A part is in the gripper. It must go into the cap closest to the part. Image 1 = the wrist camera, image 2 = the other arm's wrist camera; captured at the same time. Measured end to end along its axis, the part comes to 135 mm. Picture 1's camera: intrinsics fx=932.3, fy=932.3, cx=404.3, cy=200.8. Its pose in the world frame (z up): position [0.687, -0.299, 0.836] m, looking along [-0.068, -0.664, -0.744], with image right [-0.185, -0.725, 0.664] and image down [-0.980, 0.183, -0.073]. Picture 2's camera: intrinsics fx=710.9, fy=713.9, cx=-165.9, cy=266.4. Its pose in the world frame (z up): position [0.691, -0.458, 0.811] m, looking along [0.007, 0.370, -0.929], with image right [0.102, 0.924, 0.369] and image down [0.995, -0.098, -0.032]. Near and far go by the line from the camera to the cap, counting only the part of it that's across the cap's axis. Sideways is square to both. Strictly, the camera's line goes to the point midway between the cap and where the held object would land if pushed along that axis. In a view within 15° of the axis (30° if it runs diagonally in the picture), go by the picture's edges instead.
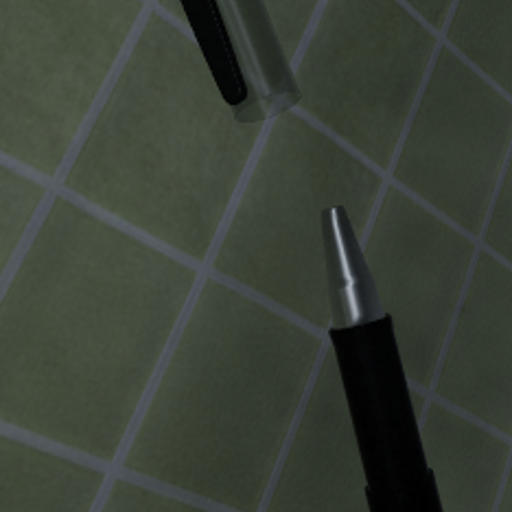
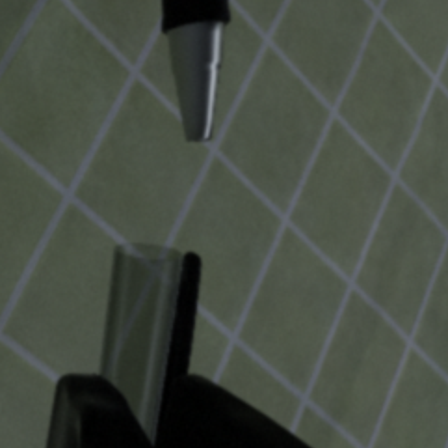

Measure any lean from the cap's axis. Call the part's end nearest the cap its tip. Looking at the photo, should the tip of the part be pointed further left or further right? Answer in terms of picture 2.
It should be pointed further left.

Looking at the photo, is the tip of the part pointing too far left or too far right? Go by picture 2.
It's pointing too far right.

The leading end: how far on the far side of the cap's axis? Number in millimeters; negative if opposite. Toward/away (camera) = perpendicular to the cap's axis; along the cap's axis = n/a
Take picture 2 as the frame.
-3

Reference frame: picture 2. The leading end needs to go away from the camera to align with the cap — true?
yes

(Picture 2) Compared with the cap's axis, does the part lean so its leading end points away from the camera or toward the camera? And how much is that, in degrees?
9° toward

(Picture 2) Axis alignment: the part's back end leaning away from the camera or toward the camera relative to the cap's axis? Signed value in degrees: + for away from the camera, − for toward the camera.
+9
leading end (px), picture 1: (331, 207)
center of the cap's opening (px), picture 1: (268, 107)
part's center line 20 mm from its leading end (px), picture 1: (367, 356)
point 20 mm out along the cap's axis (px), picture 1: (320, 240)
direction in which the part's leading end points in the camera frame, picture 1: [-0.24, -0.97, 0.00]
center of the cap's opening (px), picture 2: (148, 251)
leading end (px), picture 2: (198, 141)
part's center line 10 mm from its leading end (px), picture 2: (196, 67)
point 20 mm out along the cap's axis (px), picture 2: (167, 117)
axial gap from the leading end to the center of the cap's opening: 17 mm
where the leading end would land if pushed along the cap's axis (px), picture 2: (179, 260)
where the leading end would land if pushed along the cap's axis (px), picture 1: (284, 89)
